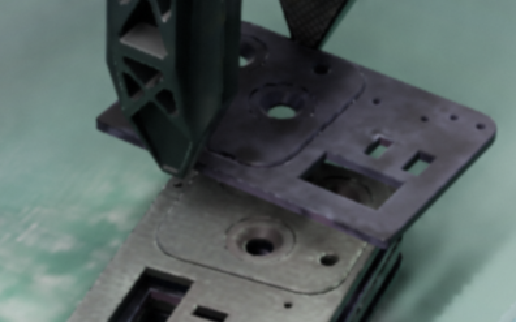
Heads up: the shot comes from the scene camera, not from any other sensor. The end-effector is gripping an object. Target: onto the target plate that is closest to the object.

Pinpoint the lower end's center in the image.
(300, 129)
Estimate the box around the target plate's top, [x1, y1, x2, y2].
[157, 143, 397, 290]
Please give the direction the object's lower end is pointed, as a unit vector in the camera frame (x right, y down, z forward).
[-0.01, 0.79, 0.62]
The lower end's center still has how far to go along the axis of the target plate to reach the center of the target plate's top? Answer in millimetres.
12.0 mm
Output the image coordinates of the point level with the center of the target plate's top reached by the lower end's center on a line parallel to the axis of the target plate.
(299, 172)
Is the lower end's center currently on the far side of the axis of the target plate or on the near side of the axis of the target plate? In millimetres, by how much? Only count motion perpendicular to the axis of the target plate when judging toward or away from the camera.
Far side, 14.8 mm
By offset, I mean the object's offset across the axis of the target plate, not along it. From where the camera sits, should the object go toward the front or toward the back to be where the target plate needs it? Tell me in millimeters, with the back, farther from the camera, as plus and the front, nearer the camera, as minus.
-14.8 mm
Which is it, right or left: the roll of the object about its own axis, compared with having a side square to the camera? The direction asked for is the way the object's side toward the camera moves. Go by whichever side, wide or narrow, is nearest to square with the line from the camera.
Left
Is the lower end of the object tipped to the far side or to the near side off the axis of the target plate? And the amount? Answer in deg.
Near side, 1°
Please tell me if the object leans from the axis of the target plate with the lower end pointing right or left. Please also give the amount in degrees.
Left, 1°
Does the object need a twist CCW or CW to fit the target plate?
It needs a 10° twist CCW.
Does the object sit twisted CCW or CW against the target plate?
It sits twisted 10° CW.
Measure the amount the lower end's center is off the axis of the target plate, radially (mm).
15.5 mm
